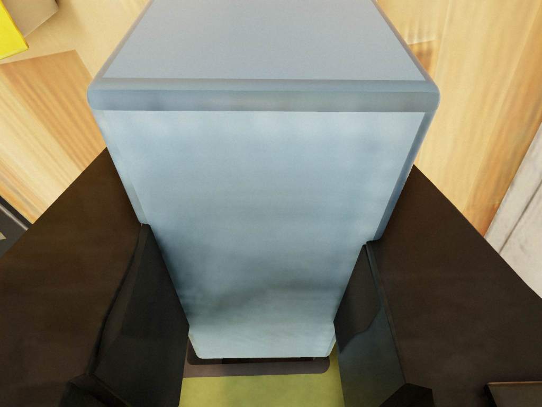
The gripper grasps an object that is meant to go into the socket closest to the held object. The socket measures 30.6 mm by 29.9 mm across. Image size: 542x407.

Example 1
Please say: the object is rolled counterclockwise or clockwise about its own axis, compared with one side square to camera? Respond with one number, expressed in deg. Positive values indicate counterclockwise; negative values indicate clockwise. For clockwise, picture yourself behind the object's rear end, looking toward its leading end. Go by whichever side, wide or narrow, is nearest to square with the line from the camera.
1
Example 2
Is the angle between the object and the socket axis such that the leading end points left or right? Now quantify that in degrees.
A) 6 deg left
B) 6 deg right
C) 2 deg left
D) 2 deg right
A
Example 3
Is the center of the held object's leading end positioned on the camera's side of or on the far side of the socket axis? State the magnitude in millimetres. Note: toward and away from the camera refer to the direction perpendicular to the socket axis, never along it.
3 mm to the camera's side
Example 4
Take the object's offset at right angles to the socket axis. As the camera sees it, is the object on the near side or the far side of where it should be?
the near side
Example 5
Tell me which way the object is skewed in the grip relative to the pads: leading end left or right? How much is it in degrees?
0 deg
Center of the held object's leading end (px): [263, 296]
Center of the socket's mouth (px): [253, 299]
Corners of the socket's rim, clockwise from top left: [203, 252], [307, 246], [318, 361], [185, 365]
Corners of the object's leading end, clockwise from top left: [210, 246], [315, 246], [331, 359], [195, 360]
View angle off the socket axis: 28 deg
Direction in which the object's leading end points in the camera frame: [-0.02, 0.68, 0.73]
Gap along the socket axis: 6 mm
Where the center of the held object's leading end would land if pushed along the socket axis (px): [266, 307]
